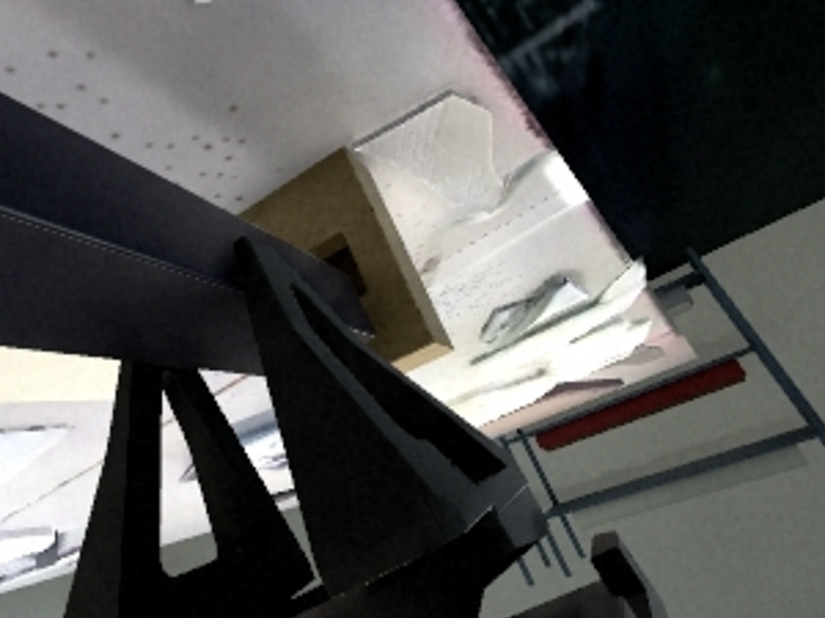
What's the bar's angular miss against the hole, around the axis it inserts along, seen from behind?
4 degrees counterclockwise

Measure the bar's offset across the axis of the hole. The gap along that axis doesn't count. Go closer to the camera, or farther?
Farther.

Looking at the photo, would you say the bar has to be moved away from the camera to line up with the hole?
Yes

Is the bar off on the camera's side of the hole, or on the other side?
the camera's side

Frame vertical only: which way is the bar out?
Toward the bottom

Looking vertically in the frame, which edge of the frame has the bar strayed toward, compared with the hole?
The bottom edge

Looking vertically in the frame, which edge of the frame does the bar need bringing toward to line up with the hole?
The top edge
